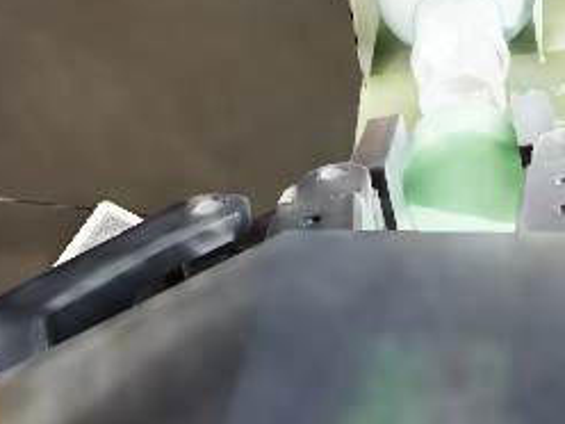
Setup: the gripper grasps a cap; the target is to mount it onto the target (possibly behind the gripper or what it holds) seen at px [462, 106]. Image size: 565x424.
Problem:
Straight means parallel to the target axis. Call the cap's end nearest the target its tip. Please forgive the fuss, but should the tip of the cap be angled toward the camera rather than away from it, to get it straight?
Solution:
Yes
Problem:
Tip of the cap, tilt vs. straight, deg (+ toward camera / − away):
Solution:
-18°
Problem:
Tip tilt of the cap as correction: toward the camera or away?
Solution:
As correction, the tip should be tilted 18° toward the camera.
